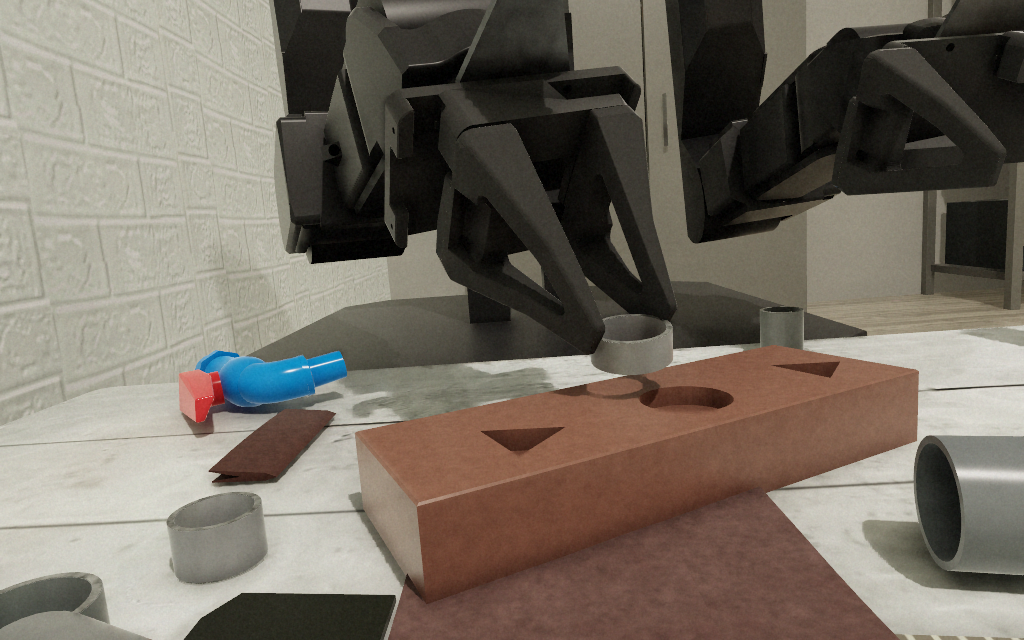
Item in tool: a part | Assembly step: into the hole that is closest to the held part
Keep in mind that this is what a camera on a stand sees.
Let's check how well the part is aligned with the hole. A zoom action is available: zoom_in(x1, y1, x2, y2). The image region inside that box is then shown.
zoom_in(410, 230, 720, 540)
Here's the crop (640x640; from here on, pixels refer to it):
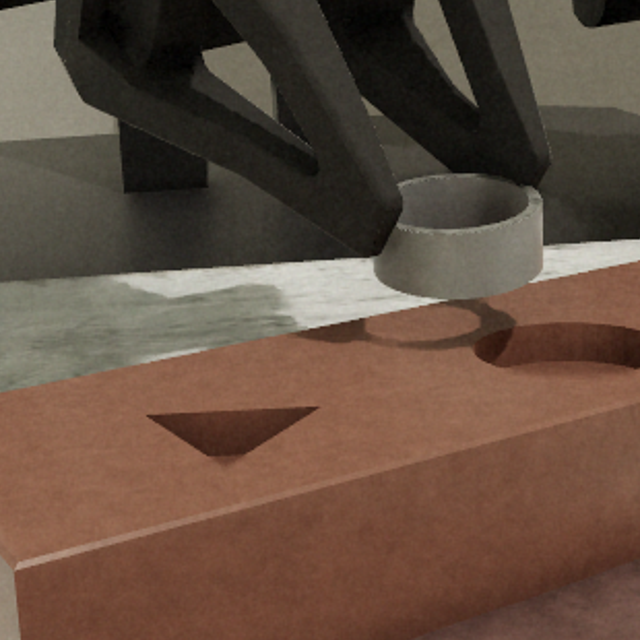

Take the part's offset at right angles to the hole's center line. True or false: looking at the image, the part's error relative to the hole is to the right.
False

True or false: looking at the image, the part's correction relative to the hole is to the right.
True

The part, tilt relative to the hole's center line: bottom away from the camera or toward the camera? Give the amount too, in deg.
away, 10°

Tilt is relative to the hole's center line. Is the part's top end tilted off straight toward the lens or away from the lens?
Toward the lens, 10 degrees.

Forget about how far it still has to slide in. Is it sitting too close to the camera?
No

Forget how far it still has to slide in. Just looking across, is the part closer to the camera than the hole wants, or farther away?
farther away
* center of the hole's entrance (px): (568, 347)
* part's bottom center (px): (457, 264)
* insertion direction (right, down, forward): [0.07, 0.99, 0.15]
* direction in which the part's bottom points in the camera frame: [0.11, 0.94, 0.33]
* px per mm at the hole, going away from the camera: 1.9
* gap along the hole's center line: 11.2 mm
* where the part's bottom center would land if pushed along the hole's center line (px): (460, 330)
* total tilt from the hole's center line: 10°
